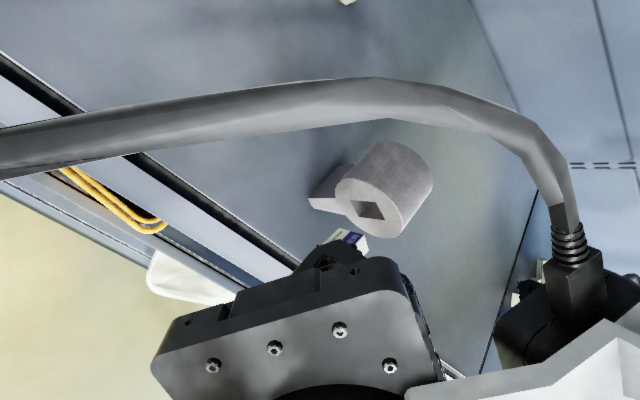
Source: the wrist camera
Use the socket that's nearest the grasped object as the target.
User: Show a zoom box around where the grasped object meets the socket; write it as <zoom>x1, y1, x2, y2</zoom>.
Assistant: <zoom>320, 170, 420, 270</zoom>
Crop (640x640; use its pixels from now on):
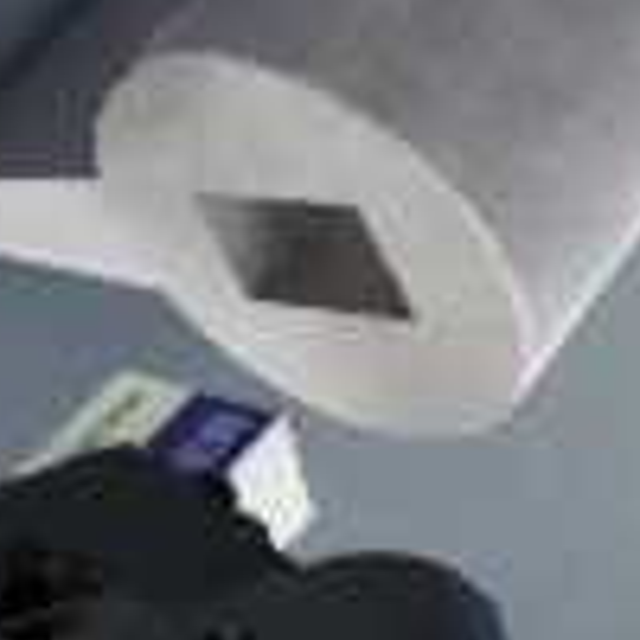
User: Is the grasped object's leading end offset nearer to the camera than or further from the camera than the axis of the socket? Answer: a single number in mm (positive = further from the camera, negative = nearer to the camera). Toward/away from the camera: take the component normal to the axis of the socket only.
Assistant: -2
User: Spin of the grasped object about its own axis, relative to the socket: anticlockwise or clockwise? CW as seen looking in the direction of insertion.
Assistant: Clockwise
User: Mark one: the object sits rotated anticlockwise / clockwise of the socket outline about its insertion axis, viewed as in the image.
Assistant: clockwise
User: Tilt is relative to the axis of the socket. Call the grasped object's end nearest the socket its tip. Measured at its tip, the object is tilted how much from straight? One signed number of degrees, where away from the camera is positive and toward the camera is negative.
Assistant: +6.3°
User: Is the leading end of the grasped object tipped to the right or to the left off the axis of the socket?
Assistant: Right
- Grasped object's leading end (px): (217, 440)
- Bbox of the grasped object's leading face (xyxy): [121, 366, 316, 516]
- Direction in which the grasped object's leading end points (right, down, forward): [0.63, -0.54, 0.55]
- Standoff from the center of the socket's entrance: 20 mm
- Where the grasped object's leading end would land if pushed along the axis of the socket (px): (345, 279)
